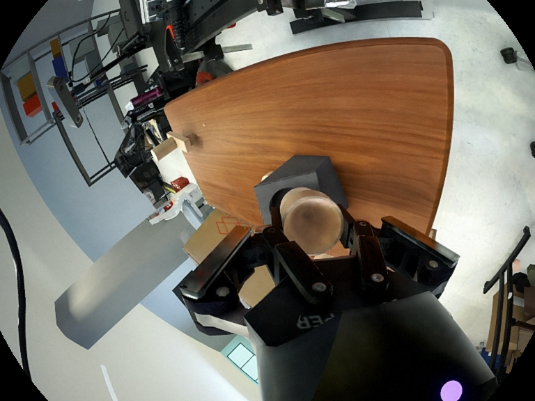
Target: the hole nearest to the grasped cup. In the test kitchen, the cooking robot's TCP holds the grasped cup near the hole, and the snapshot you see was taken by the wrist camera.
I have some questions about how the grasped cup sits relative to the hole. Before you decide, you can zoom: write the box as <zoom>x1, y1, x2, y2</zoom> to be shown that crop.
<zoom>260, 170, 360, 270</zoom>
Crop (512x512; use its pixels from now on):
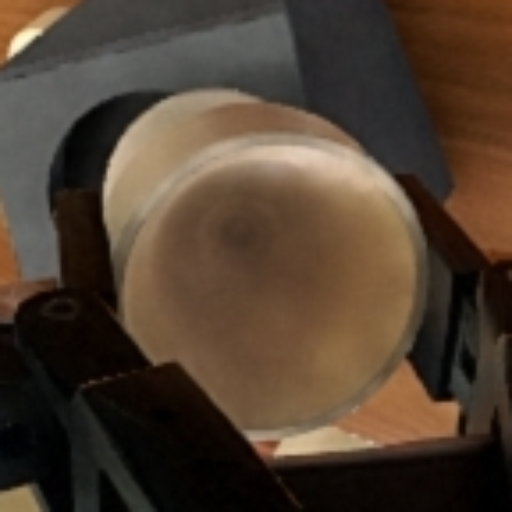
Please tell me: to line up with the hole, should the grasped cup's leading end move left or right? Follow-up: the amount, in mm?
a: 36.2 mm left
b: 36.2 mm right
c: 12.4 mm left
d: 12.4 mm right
c
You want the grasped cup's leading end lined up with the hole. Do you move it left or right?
Left
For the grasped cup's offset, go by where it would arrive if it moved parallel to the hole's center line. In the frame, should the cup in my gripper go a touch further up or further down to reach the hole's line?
down
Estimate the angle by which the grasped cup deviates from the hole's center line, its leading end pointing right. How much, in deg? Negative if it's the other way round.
-10
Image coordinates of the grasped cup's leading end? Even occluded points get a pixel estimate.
(210, 193)
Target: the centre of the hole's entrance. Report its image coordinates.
(152, 195)
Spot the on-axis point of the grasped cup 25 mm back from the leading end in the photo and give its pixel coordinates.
(233, 229)
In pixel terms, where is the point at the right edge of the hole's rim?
(259, 199)
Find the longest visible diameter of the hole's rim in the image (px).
212
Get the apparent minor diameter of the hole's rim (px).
202
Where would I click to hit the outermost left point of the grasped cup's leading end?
(103, 193)
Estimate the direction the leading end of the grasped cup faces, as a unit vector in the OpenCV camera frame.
[0.01, -0.21, 0.98]
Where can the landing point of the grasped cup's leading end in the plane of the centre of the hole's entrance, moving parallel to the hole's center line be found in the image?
(212, 171)
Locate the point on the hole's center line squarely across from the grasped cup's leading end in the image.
(145, 218)
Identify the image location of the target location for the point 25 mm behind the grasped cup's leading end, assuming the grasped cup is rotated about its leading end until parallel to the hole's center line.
(206, 231)
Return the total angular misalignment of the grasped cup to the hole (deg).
10
